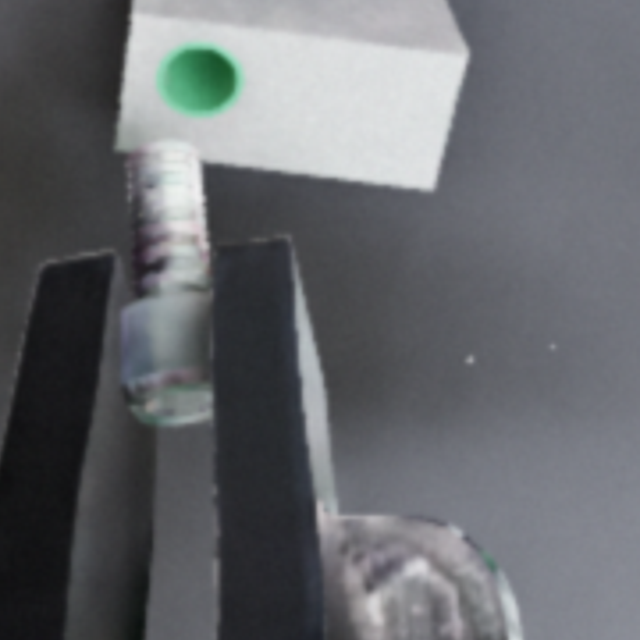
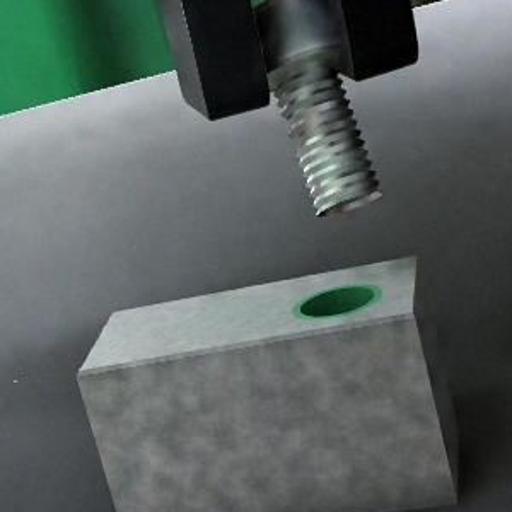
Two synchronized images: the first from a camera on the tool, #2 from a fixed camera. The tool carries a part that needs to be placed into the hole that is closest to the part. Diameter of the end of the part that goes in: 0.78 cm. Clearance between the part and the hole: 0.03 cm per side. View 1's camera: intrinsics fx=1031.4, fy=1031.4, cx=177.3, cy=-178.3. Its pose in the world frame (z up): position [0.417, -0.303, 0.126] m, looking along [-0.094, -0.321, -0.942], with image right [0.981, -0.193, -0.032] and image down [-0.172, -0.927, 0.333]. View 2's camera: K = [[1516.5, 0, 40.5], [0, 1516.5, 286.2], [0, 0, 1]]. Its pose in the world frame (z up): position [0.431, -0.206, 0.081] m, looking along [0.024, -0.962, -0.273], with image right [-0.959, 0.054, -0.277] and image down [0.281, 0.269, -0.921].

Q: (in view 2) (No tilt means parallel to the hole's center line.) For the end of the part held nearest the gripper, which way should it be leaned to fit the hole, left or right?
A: right

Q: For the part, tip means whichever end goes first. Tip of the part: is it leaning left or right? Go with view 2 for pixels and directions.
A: Right.

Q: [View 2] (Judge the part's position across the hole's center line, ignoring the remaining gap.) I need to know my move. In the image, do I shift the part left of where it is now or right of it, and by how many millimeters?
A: Left of it, 3.9 mm

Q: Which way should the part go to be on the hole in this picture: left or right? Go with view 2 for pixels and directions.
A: left

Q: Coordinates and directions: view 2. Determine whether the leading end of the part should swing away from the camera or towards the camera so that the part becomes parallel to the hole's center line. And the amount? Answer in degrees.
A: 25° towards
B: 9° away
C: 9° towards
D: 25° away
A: D

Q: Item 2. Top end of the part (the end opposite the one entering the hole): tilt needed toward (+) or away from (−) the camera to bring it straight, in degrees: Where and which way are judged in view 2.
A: 25°

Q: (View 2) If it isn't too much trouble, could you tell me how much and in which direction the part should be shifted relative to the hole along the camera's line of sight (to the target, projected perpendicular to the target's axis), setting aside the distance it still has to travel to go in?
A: 3.5 mm toward the camera

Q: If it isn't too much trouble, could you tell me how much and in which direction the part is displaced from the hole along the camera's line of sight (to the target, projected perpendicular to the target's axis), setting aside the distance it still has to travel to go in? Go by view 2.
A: 3.5 mm away from the camera
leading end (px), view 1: (162, 159)
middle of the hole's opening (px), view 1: (200, 80)
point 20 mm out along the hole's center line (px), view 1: (197, 196)
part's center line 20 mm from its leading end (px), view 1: (178, 355)
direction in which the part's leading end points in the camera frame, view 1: [-0.08, -0.69, 0.72]
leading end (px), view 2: (350, 204)
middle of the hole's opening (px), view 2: (337, 301)
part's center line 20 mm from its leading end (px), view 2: (291, 43)
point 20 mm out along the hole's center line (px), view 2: (296, 134)
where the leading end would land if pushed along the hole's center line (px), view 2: (368, 284)
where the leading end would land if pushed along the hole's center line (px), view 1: (166, 105)

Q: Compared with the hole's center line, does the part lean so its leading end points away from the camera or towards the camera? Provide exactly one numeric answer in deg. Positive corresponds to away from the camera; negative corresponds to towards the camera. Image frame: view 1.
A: -24

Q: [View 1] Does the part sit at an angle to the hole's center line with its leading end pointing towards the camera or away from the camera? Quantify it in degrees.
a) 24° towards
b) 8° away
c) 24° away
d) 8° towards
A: a

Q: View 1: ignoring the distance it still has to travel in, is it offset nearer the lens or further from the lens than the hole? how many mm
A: further from the lens, 3.7 mm
